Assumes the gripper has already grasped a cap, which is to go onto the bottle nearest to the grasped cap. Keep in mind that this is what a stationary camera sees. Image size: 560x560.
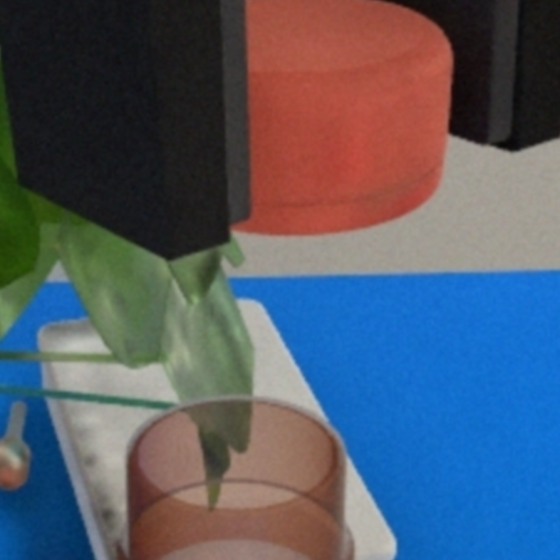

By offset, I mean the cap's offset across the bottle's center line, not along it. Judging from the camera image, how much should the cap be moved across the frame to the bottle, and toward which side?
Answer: 6 mm toward the left
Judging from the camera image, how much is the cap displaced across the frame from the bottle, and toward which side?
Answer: 6 mm toward the right
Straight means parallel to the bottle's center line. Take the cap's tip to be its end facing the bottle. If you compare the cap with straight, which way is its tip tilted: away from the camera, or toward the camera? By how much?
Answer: Toward the camera, 2 degrees
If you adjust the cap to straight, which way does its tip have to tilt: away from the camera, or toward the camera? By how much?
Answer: Away from the camera, 2 degrees
